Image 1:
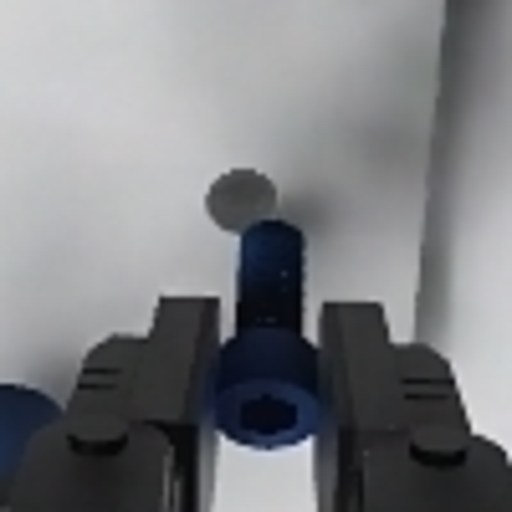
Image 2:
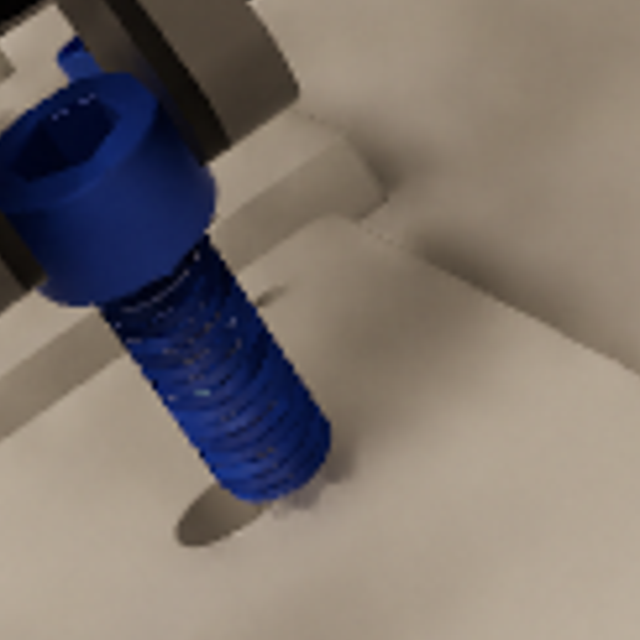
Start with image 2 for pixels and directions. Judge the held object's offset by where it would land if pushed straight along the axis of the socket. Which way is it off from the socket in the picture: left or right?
Right
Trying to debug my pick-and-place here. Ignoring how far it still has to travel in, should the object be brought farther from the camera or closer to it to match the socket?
Farther
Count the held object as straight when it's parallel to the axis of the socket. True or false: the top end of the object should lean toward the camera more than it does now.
False
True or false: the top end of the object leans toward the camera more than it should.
True
